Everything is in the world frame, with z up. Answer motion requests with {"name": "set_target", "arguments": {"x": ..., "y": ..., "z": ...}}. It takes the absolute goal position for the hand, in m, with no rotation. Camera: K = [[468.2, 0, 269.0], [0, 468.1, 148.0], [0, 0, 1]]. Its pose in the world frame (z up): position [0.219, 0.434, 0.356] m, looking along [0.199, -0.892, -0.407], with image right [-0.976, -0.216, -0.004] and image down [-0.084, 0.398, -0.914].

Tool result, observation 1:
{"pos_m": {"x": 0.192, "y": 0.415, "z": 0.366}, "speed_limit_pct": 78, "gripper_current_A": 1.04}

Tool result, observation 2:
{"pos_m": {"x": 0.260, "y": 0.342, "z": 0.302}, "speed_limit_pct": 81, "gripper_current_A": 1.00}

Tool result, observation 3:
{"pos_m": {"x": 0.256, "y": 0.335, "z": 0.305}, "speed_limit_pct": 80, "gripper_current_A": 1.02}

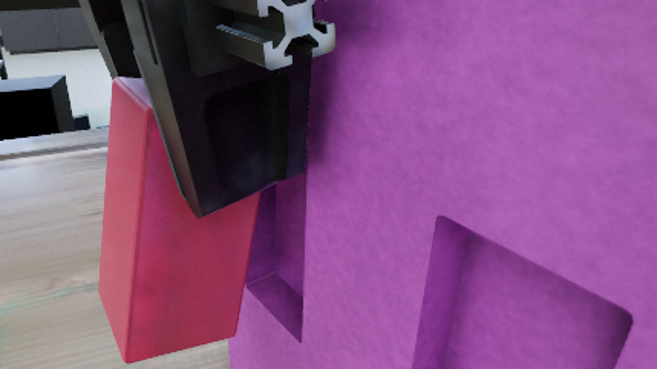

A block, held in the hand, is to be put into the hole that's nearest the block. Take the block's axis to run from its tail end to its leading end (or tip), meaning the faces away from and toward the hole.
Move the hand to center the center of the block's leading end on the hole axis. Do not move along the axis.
{"name": "set_target", "arguments": {"x": 0.254, "y": 0.337, "z": 0.296}}
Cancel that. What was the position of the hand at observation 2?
{"x": 0.260, "y": 0.342, "z": 0.302}
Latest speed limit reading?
80%
